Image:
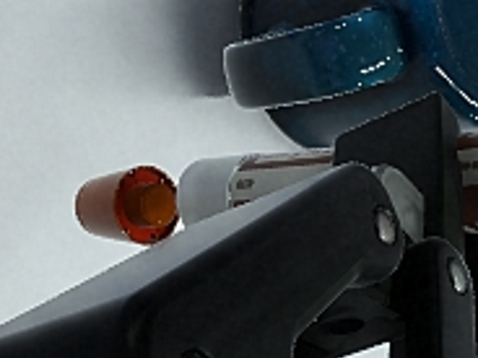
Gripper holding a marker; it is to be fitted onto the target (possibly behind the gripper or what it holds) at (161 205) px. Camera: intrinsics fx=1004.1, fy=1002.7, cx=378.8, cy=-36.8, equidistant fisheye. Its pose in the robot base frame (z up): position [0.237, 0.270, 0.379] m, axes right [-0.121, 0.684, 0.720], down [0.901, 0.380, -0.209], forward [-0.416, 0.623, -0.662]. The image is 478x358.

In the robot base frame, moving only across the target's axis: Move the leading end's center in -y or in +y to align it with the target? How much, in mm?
1 mm +y

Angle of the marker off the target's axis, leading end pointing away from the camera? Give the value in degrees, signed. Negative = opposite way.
-4.4

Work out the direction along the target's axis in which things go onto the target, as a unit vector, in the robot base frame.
[0.00, 0.00, -1.00]

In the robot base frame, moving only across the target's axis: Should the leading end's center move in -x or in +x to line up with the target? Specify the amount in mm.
1 mm +x

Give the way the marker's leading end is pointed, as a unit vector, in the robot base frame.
[0.02, -0.07, -1.00]

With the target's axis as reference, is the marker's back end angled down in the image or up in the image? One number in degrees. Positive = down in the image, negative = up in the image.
+0.2

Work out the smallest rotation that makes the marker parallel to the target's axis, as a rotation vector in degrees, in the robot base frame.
[4, 1, 0]

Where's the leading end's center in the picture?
(207, 199)

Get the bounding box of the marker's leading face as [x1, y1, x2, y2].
[175, 158, 238, 241]

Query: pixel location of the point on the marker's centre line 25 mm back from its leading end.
(290, 195)

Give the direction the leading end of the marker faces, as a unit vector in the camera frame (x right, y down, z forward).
[-0.77, 0.20, 0.61]

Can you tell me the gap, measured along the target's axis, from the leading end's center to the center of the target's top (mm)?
19

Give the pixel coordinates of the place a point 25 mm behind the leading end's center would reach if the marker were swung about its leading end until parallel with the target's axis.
(283, 195)

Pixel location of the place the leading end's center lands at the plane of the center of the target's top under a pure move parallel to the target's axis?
(159, 202)
